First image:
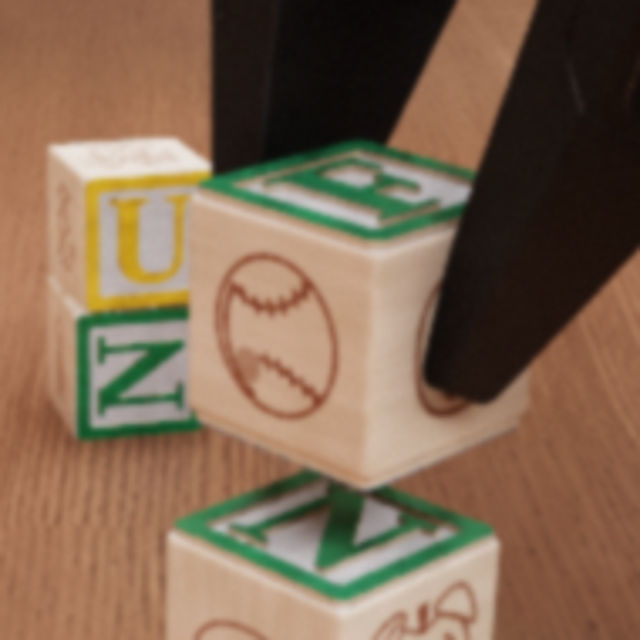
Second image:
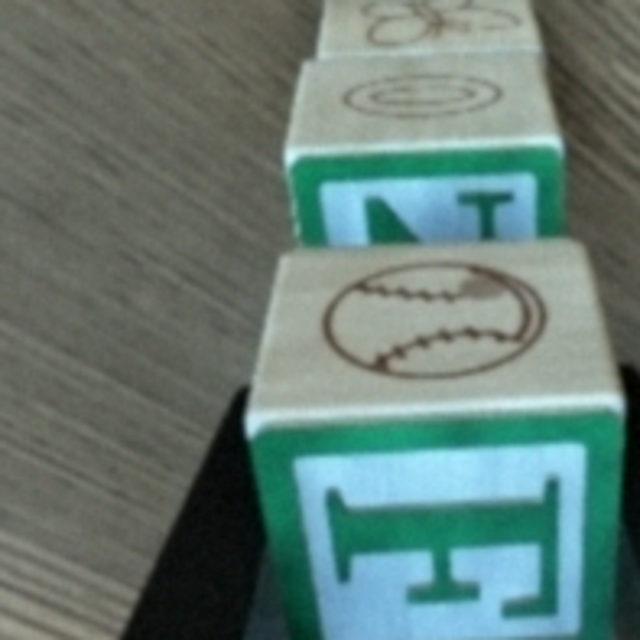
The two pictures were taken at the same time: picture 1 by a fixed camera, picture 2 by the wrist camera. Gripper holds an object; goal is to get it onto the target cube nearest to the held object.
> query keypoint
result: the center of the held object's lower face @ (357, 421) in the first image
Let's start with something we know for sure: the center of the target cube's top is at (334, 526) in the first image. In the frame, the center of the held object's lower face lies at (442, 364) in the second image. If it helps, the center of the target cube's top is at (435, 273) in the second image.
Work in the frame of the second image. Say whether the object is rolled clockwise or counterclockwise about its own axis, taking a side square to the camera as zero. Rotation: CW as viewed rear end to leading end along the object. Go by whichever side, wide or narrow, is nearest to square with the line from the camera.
Counterclockwise

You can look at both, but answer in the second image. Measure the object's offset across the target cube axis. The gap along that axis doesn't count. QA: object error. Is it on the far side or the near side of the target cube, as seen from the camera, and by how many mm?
Far side, 4 mm

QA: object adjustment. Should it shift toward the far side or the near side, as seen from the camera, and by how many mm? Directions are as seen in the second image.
Near side, 4 mm

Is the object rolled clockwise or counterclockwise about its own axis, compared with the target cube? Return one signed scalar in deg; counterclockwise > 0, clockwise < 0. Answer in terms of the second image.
-1

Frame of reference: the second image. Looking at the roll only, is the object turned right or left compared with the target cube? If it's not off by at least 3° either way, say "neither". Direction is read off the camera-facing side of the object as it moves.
neither

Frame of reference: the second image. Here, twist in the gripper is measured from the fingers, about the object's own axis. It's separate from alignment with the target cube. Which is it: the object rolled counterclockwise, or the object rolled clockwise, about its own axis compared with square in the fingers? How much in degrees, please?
Clockwise, 1°

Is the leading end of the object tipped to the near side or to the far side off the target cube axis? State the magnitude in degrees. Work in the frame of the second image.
Far side, 1°

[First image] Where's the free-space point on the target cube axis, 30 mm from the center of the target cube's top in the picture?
(344, 292)

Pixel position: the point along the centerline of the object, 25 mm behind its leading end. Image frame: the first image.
(365, 224)

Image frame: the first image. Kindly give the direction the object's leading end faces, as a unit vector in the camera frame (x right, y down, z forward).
[-0.02, 0.91, 0.40]

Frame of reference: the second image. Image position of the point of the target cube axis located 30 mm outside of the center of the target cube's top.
(443, 439)

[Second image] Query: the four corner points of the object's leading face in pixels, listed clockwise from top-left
(284, 245), (582, 235), (576, 464), (320, 478)

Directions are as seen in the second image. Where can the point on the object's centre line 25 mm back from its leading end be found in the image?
(446, 522)

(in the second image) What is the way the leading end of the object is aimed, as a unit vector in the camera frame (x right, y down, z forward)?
[-0.10, -0.60, 0.79]

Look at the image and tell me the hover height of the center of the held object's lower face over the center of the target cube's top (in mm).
13 mm

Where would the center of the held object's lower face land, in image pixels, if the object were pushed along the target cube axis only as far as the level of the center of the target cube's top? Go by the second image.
(439, 301)

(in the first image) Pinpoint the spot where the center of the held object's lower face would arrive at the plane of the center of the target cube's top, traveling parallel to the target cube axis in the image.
(352, 517)

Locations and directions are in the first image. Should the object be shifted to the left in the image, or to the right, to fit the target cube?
It should be shifted to the left.

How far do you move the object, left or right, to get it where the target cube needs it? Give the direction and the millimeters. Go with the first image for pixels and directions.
2 mm left
